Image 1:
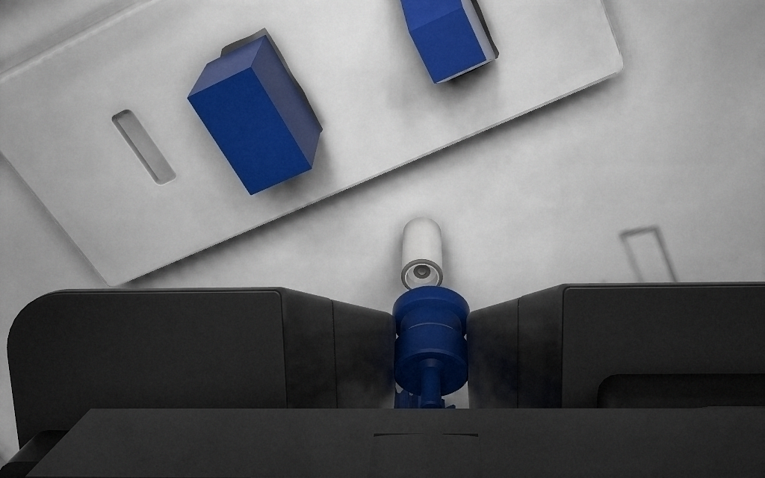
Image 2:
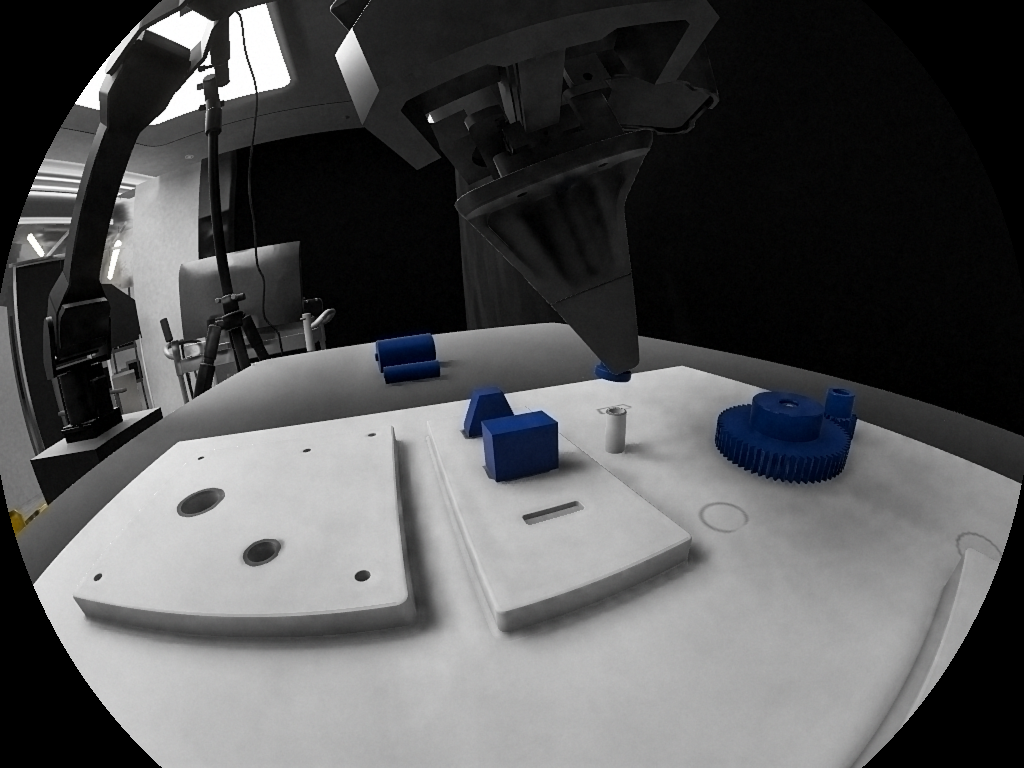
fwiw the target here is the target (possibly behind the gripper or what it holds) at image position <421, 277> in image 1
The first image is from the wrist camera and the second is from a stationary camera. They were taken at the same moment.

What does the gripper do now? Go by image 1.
Swing the gripped object's tail end 10.2° to the near side, pivoting on its leading end. Shift the gripped object 1.7 mm left and 1.6 mm to the far side. Then guide it straight on.
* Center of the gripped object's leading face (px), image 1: (431, 311)
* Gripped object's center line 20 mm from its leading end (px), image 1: (430, 398)
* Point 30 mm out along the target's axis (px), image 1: (421, 377)
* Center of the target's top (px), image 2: (616, 410)
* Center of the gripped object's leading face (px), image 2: (612, 377)
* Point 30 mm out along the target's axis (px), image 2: (616, 334)
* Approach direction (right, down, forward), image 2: [0.06, 0.96, 0.26]
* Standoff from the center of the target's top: 13.2 mm
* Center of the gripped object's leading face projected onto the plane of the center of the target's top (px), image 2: (611, 409)
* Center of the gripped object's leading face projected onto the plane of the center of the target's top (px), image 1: (430, 271)
